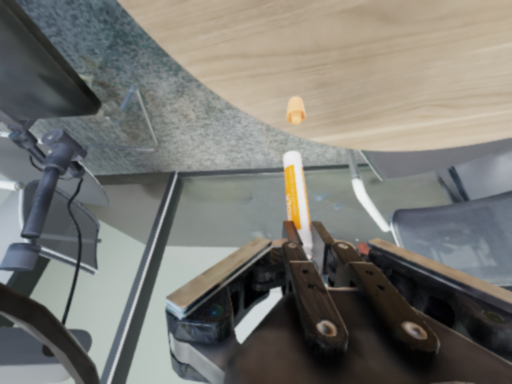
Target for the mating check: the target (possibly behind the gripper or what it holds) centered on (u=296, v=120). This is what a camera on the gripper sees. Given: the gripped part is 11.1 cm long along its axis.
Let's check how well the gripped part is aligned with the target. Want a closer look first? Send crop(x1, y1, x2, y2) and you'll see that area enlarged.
crop(250, 90, 350, 190)
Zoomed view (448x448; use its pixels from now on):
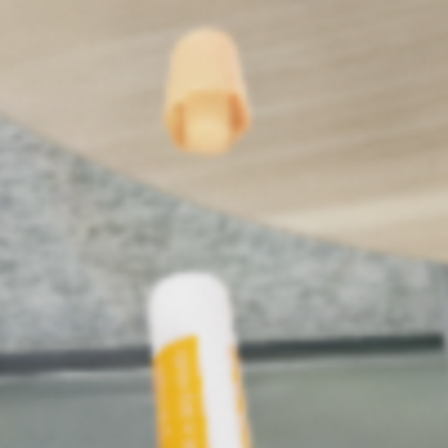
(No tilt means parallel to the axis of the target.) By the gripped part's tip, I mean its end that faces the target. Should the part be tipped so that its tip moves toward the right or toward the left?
Its tip should move toward the right.
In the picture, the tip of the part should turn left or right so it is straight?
right
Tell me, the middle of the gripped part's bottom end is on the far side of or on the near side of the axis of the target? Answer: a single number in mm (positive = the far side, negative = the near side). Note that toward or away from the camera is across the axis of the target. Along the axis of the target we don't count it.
14.8
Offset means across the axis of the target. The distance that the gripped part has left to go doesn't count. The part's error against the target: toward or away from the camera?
Away
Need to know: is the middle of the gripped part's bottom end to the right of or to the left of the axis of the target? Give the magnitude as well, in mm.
5.7 mm left
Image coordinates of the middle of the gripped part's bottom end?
[188, 299]
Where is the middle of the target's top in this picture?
[207, 138]
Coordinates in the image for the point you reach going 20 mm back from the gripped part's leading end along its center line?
[196, 371]
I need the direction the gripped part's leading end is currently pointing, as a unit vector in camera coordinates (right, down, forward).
[0.01, -0.84, 0.54]
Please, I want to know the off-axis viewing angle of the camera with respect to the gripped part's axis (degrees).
48
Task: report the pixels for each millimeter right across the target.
4.6
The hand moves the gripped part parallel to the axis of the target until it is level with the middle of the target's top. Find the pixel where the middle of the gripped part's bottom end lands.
[184, 190]
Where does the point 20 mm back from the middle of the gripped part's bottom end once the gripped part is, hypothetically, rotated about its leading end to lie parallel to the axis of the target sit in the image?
[190, 372]
